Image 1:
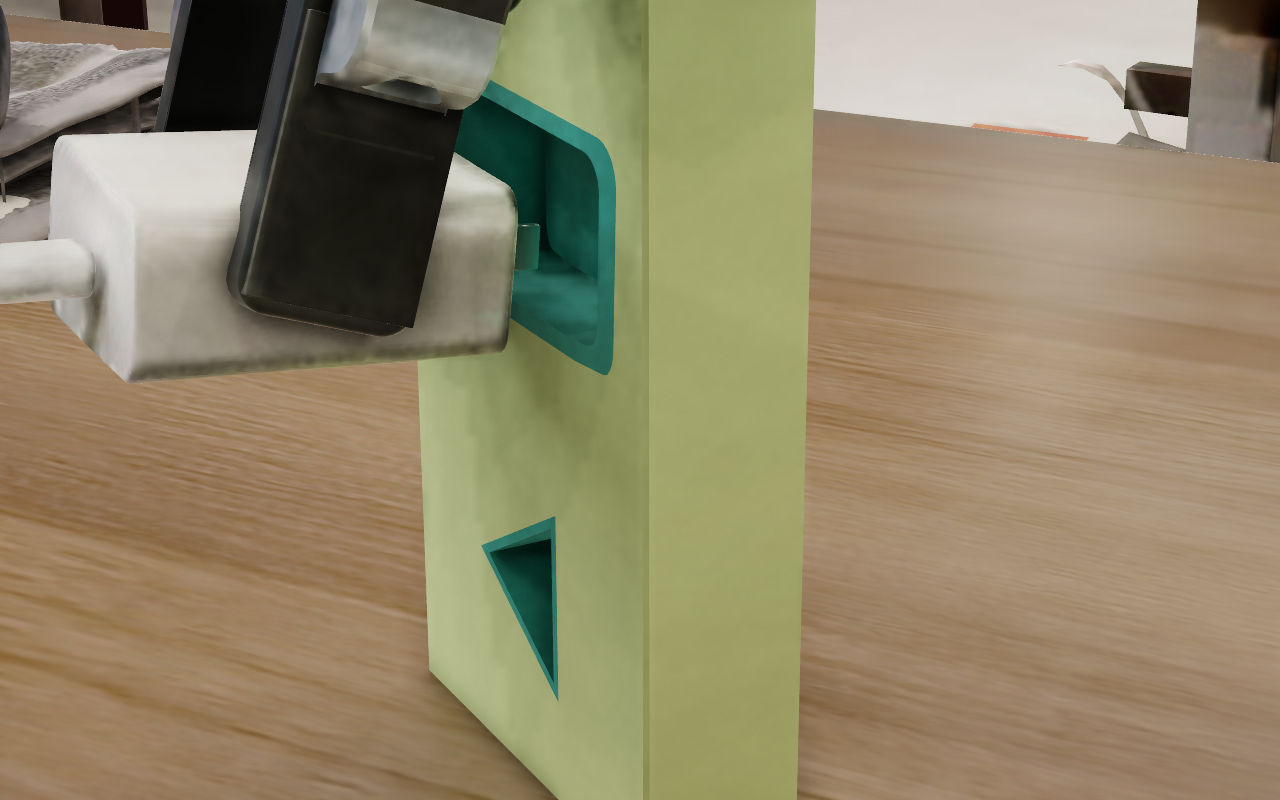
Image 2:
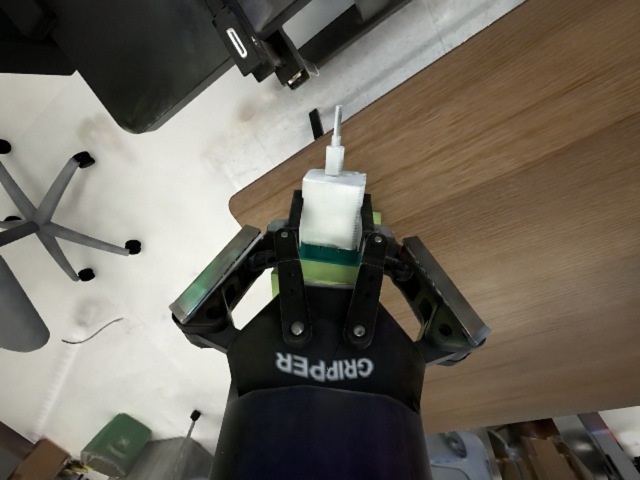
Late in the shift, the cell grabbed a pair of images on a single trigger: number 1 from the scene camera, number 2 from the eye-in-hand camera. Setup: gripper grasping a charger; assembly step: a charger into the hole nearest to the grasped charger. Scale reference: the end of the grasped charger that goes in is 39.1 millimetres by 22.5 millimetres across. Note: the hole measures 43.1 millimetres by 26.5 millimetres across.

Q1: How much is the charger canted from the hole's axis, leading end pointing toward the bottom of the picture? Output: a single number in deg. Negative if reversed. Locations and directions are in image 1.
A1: 5
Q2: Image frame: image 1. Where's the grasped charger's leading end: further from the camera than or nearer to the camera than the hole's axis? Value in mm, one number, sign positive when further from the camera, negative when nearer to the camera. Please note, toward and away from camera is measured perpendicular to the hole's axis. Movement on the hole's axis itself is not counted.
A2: 0.4
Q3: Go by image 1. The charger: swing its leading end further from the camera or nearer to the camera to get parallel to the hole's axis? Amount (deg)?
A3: 0°
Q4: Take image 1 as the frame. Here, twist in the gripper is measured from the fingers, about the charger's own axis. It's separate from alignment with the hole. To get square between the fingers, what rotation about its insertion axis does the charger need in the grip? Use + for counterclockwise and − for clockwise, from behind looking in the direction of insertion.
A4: 7°
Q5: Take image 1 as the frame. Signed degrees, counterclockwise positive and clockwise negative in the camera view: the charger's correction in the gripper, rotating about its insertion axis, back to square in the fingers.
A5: 7°
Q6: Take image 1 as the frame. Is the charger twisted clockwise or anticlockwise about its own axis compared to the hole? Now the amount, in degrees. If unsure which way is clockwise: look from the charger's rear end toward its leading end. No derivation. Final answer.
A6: Anticlockwise, 1°
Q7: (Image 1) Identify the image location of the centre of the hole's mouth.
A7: [522, 214]
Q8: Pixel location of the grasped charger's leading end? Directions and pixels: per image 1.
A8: [518, 234]
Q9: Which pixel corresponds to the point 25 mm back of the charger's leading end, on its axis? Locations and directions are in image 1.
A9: [336, 243]
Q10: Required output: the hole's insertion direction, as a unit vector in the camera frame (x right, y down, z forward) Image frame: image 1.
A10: [0.88, -0.17, 0.45]
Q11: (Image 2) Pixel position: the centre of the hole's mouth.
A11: [329, 251]
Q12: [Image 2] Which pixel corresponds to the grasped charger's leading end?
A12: [329, 248]
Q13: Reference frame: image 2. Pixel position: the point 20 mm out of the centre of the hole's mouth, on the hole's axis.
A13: [330, 227]
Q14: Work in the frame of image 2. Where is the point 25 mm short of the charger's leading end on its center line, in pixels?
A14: [331, 219]
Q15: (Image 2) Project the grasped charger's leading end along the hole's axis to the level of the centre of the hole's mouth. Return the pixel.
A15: [329, 249]
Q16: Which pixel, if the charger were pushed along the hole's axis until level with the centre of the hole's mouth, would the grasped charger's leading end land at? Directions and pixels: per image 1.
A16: [524, 233]
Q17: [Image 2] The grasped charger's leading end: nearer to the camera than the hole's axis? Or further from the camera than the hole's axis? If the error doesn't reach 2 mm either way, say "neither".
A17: Further
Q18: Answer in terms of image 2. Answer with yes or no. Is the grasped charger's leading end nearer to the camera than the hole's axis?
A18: No
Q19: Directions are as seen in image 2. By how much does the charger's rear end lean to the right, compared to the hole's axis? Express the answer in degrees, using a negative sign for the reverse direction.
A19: 1
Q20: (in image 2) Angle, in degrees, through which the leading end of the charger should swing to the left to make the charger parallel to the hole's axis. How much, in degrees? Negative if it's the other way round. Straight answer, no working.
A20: -1
